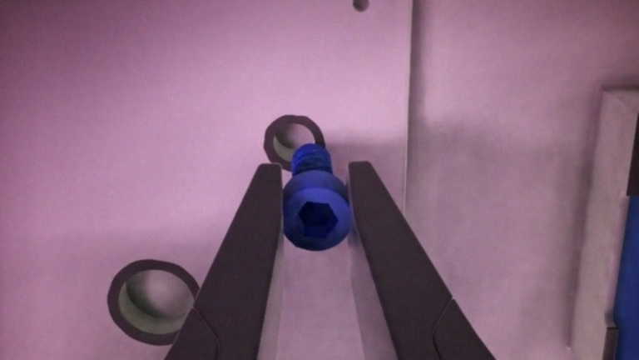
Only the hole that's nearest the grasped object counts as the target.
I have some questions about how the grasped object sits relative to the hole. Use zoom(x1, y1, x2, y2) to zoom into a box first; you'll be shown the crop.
zoom(240, 80, 360, 200)
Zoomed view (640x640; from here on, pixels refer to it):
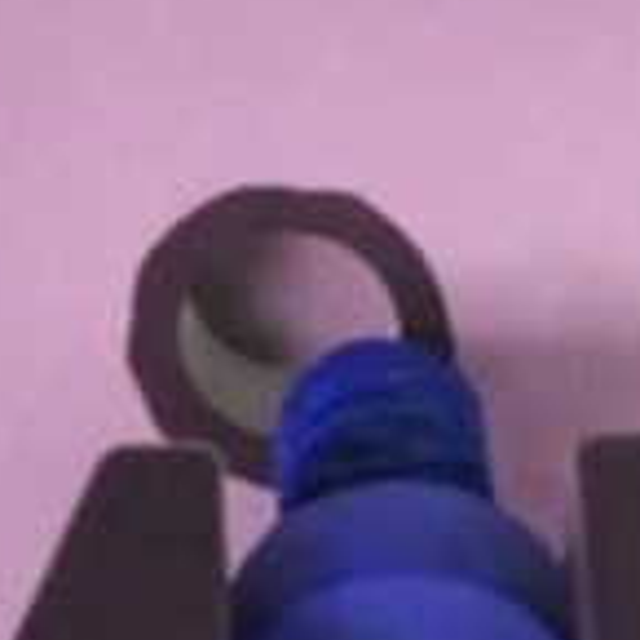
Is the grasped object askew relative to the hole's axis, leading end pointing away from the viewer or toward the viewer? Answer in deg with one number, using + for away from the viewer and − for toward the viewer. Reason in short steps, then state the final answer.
Leading end at [379, 428]
10 mm back along its center line: [382, 529]
If it were straight, that would be at [383, 515]
The difference has a component of 13.9 px away from the viewer
At about 25.21 px/mm, that's 13.9 / 25.21 = 0.6 mm
Its rear end leans asin(0.6 / 10) = 3° that way, so its leading end points toward the viewer
So: -3
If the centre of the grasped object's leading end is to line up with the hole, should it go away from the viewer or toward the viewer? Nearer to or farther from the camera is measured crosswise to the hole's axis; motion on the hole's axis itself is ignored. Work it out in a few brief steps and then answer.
Leading end at [379, 428], hole at [288, 339]
Gap along the axis ≈ 1.0 mm
Pushed straight in, it lands at [379, 420]
Its miss has a component of 81.7 px away from the viewer
Scale that way ≈ 24.0 px/mm
Offset = 81.7 / 24.0 = 3.4 mm
So: toward
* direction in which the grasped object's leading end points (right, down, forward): [-0.02, -0.40, 0.92]
